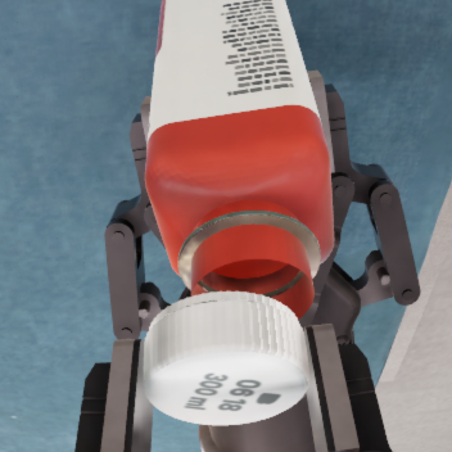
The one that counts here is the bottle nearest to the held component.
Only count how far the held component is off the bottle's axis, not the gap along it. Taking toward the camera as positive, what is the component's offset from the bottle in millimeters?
7.5 mm

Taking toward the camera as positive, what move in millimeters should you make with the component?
-7.5 mm

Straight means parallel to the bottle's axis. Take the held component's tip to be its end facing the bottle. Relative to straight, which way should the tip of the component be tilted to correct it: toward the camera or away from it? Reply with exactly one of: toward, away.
away

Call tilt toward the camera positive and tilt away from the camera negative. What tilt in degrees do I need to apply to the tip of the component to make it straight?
-2°

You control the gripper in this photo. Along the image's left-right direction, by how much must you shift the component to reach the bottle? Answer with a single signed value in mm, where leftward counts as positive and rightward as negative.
-8.4 mm

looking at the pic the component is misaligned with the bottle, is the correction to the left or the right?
to the right

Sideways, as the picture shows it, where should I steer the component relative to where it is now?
Further right
